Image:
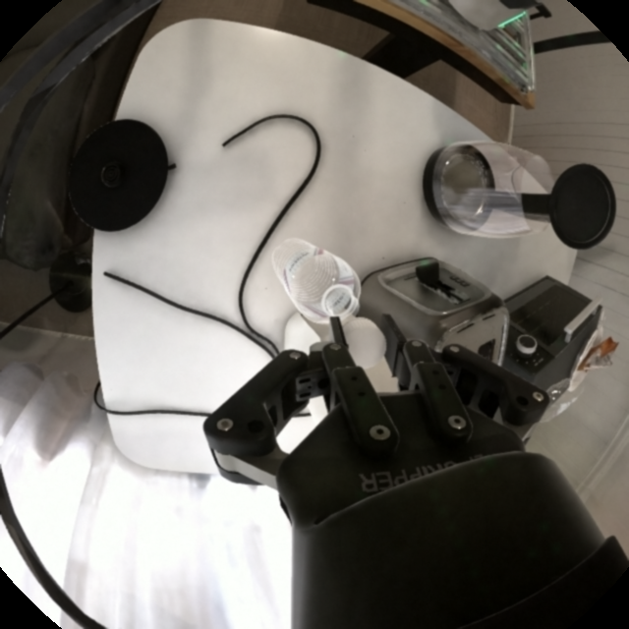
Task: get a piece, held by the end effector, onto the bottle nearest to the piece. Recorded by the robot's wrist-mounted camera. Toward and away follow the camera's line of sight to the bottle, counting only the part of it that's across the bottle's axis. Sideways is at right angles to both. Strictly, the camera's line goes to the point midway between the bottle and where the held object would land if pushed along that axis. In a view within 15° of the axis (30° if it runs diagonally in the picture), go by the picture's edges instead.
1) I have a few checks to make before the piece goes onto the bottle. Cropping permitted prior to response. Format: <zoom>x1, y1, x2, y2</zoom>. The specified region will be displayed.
<zoom>300, 260, 430, 390</zoom>
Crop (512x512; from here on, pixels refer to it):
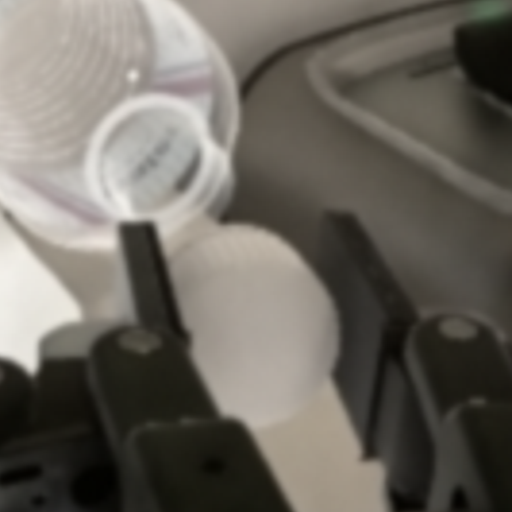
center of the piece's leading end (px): (230, 308)
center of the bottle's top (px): (181, 190)
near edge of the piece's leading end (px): (174, 249)
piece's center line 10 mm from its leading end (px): (243, 328)
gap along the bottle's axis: 42 mm
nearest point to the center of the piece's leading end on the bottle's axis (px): (278, 282)
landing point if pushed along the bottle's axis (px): (141, 211)
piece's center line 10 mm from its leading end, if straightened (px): (257, 337)

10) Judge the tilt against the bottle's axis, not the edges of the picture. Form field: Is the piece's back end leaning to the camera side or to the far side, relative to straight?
The back end leans 17° to the camera side.

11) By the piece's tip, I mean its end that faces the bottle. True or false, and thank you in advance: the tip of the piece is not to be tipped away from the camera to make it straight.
True

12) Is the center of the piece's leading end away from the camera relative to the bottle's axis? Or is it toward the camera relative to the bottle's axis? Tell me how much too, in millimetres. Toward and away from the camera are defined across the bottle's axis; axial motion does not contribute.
toward, 3 mm

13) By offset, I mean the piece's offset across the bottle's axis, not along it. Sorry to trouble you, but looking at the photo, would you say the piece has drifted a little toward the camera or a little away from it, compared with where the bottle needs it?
toward
